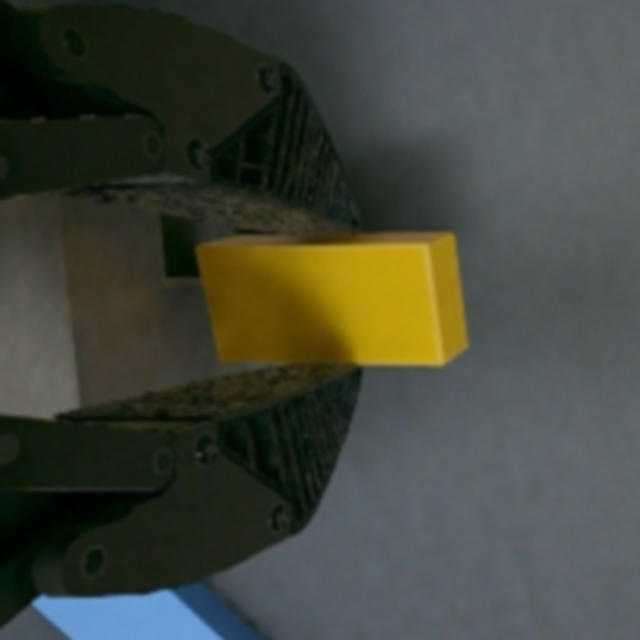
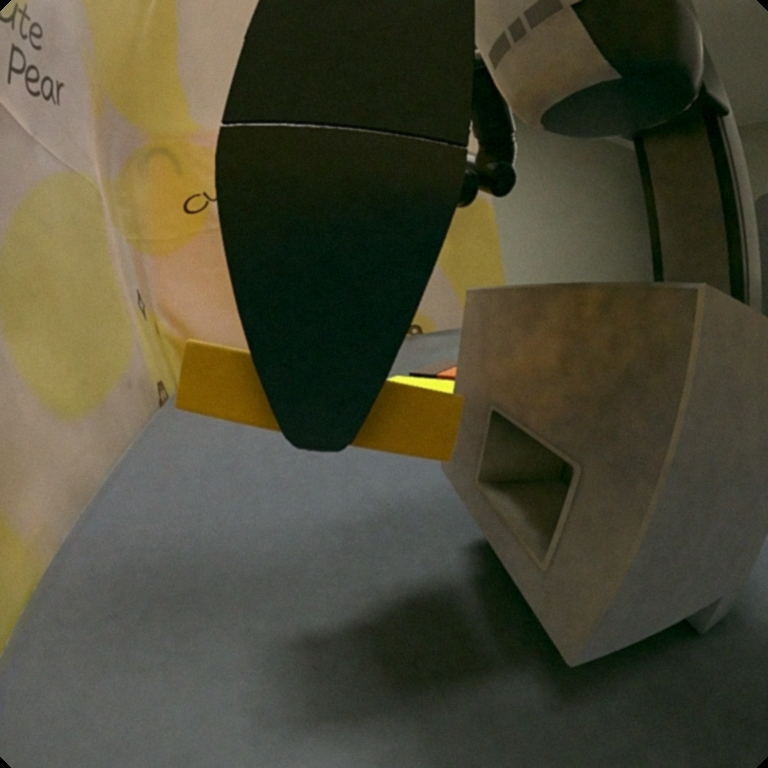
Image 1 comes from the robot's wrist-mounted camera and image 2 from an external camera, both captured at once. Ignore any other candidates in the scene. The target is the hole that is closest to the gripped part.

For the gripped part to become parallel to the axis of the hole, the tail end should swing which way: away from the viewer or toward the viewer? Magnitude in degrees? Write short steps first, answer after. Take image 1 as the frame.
Leading end at (227, 298)
50 mm back along its center line: (419, 298)
If it were straight, that would be at (430, 293)
The difference has a component of 9.9 px toward the viewer
At about 1.61 px/mm, that's 9.9 / 1.61 = 6.1 mm
Its tail end leans asin(6.1 / 50) = 7° that way, so its leading end points away from the viewer
=> 7° away
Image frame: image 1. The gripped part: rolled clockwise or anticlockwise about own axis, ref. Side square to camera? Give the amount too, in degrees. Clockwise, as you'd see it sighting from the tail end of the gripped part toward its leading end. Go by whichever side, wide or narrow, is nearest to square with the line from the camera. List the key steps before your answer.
Across its leading end, its midline runs from (214, 240) to (239, 354)
Square to the camera, that would run from (226, 239) to (228, 357)
So it's rolled about 15° anticlockwise
=> 15° anticlockwise
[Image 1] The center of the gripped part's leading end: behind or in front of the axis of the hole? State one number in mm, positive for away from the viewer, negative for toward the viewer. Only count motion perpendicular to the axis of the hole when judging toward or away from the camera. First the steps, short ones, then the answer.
Image 1: leading end at (227, 298), hole at (186, 210)
Image 2: leading end at (438, 421), hole at (515, 477)
Let g be the gap along the axis, d the offset away from image 1's camera, and s the offset downward in image 1
s ≈ 21.5 mm
In image 1 it looks 5.9 mm out along the axis: 0.82 g + 0.57 d - 0.03 s = 5.9
In image 2 it looks -13.6 mm across the axis (down is positive): 0.9 d - 0.44 s = -13.6
Solving: g = 11.2 mm, d = -4.6 mm
=> -4.6
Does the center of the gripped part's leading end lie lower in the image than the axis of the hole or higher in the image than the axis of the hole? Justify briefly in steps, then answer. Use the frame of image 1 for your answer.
Leading end at (227, 298), hole at (186, 210)
Gap along the axis ≈ 11.2 mm
Pushed straight in, it lands at (182, 299)
Its miss has a component of 89.1 px toward the bottom of the picture
Scale that way ≈ 4.14 px/mm
Offset = 89.1 / 4.14 = 21.5 mm
=> lower
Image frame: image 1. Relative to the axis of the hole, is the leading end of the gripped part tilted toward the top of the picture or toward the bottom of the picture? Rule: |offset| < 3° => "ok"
ok
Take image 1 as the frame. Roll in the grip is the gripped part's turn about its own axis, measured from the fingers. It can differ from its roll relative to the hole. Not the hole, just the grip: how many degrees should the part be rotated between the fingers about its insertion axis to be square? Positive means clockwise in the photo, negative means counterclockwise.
14°
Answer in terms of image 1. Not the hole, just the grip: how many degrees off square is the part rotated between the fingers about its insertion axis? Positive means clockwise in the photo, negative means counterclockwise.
-14°
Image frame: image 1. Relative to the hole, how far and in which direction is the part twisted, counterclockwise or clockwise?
It's twisted 11° counterclockwise.
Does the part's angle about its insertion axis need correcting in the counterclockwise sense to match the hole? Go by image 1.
No.
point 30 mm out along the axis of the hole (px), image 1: (306, 206)
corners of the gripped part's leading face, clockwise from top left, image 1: (192, 245), (235, 235), (258, 345), (218, 363)
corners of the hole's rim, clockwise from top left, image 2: (492, 408), (575, 467), (542, 564), (477, 481)
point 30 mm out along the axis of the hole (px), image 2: (367, 475)
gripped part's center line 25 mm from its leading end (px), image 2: (335, 401)
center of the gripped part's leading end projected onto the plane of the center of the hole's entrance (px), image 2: (480, 423)
